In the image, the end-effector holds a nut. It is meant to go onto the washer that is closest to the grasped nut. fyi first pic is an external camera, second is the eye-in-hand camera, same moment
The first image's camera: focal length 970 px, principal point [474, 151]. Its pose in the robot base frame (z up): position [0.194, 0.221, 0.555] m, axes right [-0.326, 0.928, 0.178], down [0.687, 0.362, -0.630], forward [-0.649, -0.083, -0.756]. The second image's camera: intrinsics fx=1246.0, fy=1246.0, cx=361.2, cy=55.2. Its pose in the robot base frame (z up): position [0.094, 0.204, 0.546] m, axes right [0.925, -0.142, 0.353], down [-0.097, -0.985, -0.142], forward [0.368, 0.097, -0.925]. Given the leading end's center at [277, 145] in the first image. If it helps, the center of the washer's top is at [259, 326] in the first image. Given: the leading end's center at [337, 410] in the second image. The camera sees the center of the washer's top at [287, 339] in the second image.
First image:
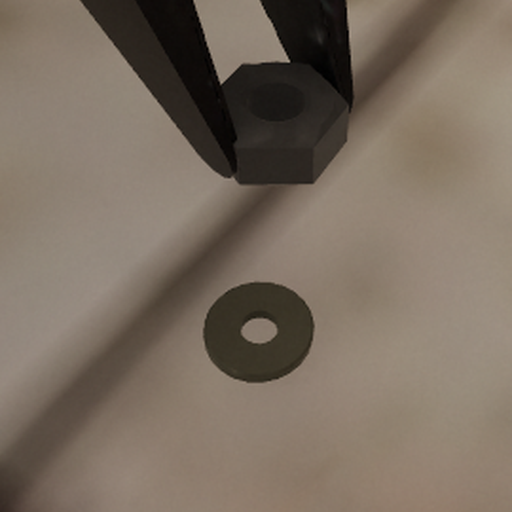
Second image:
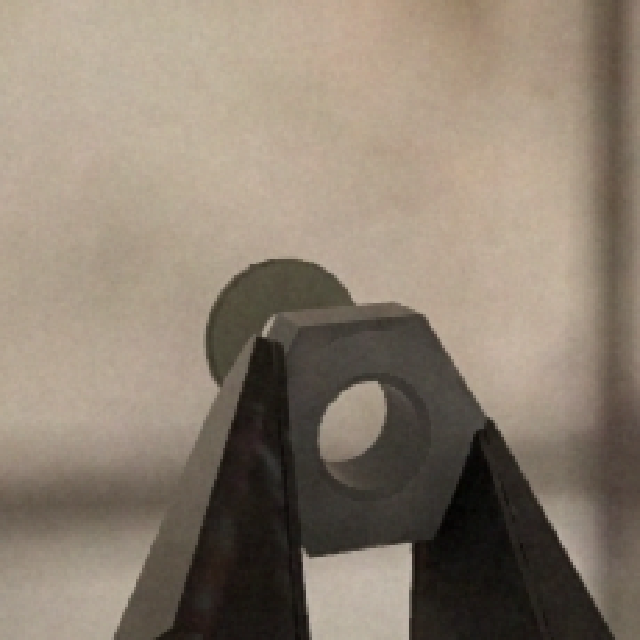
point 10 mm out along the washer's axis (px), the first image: [260, 291]
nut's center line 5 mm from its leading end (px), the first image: [277, 116]
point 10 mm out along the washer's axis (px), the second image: [320, 347]
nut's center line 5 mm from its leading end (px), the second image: [358, 426]
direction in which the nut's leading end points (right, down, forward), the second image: [-0.30, 0.05, 0.95]
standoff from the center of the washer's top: 33.5 mm
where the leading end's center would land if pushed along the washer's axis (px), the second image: [221, 368]
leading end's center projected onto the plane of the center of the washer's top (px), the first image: [272, 286]
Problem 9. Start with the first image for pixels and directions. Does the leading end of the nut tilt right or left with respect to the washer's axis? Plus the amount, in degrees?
right, 3°
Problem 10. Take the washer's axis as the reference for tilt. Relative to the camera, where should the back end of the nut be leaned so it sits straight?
Toward the camera
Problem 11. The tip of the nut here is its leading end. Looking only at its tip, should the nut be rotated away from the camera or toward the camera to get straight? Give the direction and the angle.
Away from the camera, 6°
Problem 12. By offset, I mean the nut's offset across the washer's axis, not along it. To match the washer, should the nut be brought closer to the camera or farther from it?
Closer
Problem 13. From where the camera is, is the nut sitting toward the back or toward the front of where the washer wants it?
back
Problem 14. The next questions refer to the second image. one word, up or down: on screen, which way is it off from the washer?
down
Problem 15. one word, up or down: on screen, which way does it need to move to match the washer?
up
